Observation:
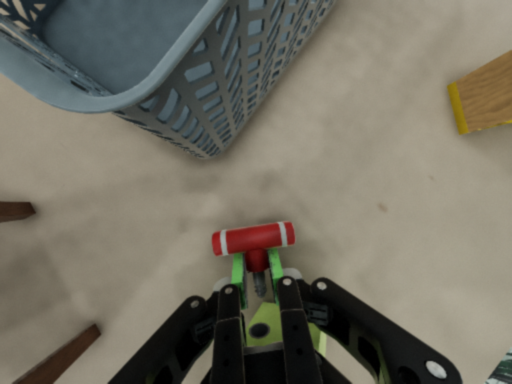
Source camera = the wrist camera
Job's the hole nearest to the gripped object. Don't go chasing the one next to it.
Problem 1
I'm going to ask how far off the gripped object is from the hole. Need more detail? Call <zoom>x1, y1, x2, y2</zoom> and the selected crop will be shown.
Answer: <zoom>200, 260, 320, 380</zoom>
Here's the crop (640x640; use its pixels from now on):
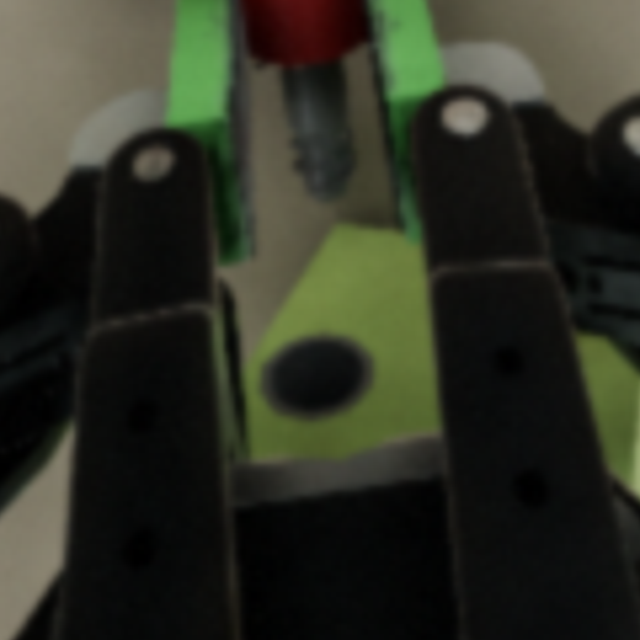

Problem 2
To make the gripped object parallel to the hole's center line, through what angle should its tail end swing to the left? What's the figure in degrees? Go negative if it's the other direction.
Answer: -1

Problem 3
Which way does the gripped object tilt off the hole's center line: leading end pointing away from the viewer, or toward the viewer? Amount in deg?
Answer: 0°

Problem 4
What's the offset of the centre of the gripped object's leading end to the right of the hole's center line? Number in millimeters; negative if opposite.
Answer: 5

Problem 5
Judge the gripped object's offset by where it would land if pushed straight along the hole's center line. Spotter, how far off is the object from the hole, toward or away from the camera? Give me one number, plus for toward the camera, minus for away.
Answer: -6 mm
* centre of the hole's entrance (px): (316, 374)
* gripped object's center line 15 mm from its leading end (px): (315, 94)
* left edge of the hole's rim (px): (269, 381)
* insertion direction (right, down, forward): [0.12, 0.99, -0.02]
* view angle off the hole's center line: 54°
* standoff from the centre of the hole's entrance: 22 mm
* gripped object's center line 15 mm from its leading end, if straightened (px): (317, 93)
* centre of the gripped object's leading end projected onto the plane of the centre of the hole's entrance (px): (346, 339)
